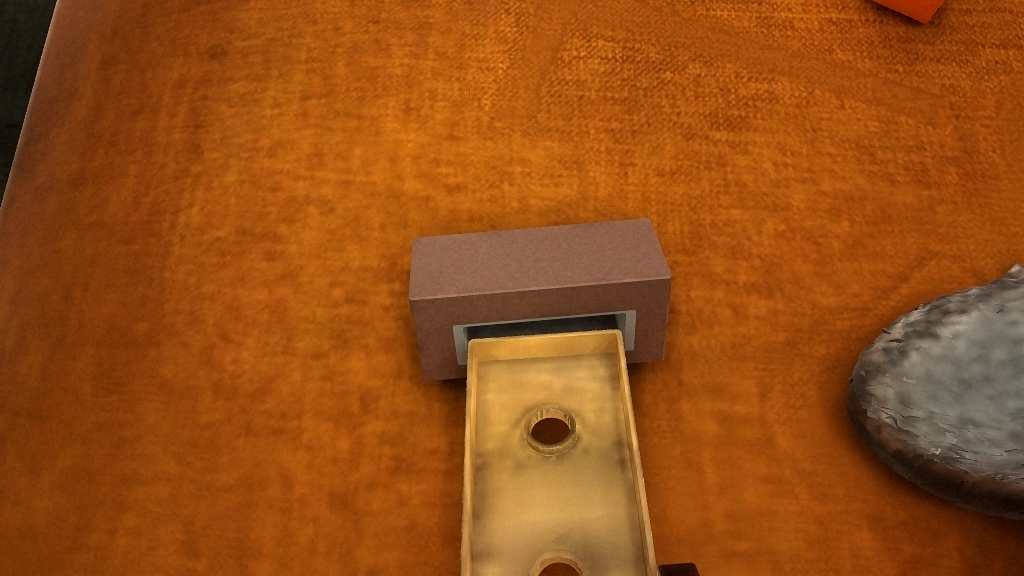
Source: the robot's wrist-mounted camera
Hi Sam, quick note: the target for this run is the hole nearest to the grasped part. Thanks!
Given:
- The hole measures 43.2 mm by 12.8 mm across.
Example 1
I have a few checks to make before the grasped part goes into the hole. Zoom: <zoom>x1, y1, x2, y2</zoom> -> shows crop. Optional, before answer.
<zoom>370, 106, 840, 576</zoom>
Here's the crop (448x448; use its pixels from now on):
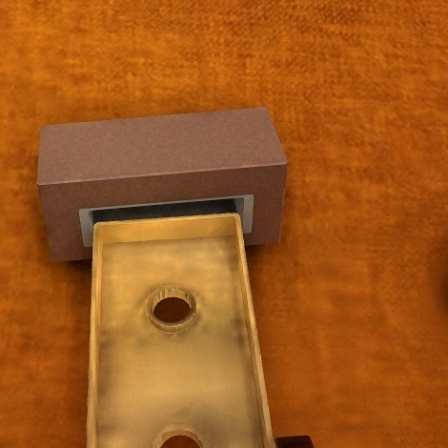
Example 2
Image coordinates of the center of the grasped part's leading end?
[167, 227]
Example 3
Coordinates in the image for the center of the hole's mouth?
[167, 221]
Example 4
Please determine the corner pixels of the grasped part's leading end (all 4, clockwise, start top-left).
[93, 221], [239, 211], [239, 234], [98, 243]
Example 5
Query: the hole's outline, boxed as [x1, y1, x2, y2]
[88, 197, 244, 244]
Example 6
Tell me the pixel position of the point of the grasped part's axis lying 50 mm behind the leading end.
[176, 396]
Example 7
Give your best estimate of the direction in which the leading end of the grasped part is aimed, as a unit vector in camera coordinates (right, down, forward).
[-0.01, -0.71, 0.70]
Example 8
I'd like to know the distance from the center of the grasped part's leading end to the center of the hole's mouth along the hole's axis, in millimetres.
3.1 mm
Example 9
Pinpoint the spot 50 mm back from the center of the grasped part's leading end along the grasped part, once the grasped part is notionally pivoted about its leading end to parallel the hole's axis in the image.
[189, 380]
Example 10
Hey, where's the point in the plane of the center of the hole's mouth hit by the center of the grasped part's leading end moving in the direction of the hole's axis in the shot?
[166, 220]
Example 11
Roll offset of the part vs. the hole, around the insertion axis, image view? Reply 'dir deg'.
ccw 2
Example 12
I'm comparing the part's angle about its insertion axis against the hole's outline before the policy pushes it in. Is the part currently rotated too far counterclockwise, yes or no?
Yes.
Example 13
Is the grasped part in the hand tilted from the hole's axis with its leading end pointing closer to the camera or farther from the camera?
Closer
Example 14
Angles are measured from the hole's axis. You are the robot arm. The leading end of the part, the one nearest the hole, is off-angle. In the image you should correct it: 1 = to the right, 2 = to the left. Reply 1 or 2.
2
